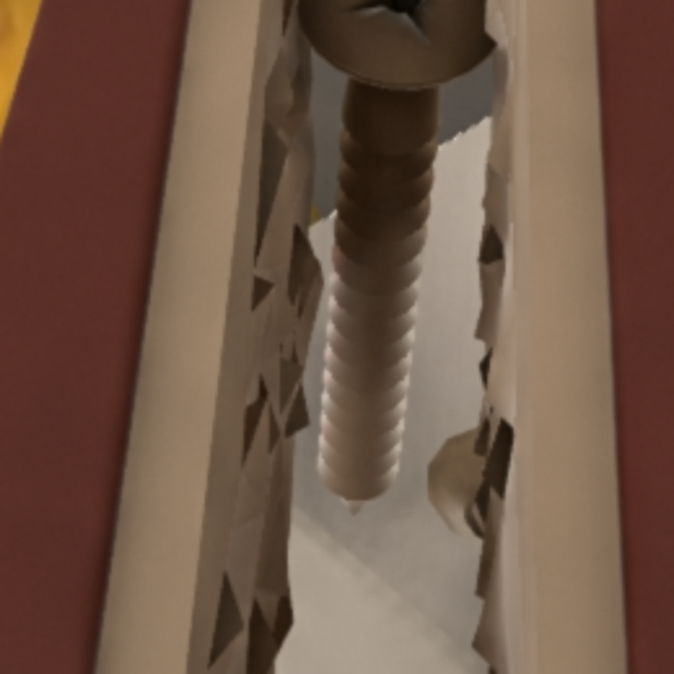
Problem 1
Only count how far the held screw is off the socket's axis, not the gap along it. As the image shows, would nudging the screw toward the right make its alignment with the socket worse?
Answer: No

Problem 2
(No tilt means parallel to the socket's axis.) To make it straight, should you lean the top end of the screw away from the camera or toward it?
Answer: away

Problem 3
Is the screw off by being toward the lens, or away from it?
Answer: Toward the lens, 3.6 mm.

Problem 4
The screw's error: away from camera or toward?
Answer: Toward the camera.
